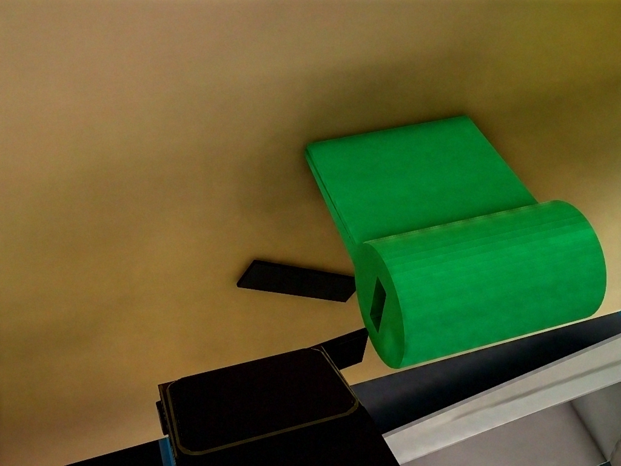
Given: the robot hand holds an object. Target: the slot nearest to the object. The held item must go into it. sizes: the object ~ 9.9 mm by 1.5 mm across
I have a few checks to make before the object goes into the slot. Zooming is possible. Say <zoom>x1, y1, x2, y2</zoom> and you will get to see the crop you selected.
<zoom>260, 190, 470, 400</zoom>
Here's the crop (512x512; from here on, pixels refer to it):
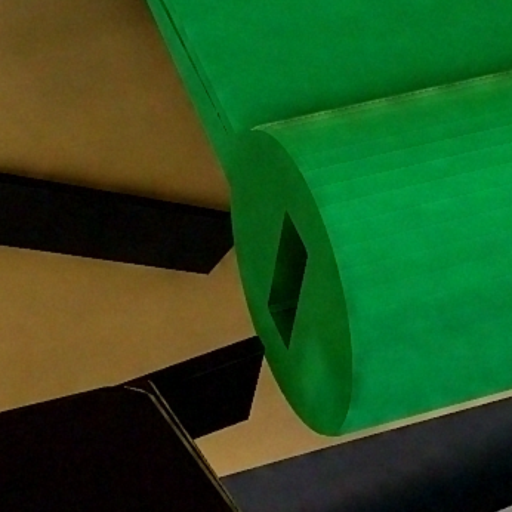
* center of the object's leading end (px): (253, 377)
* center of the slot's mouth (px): (286, 281)
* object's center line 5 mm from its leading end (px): (193, 400)
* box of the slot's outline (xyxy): [267, 208, 308, 351]
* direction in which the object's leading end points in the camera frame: [0.91, -0.27, 0.31]
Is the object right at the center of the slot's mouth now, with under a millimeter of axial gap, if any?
no
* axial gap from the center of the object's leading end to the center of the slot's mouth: 5 mm
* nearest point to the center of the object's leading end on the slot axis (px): (220, 297)
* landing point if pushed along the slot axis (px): (321, 360)
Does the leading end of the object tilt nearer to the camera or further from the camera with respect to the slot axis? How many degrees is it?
further, 3 degrees
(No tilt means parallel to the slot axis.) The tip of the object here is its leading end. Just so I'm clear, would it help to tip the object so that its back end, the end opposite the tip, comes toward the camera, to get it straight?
No
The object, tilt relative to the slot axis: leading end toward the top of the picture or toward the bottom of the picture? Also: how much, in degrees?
up, 5 degrees
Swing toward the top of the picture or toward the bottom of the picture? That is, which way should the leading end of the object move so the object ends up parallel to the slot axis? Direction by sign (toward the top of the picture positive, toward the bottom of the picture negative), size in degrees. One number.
-5
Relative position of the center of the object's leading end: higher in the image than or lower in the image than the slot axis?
lower
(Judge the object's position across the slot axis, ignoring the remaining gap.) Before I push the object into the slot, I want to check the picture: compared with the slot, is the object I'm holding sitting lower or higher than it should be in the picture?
lower
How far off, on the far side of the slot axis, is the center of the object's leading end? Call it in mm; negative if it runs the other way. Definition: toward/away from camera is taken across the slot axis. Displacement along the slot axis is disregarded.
-3
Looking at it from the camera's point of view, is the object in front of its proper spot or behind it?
front
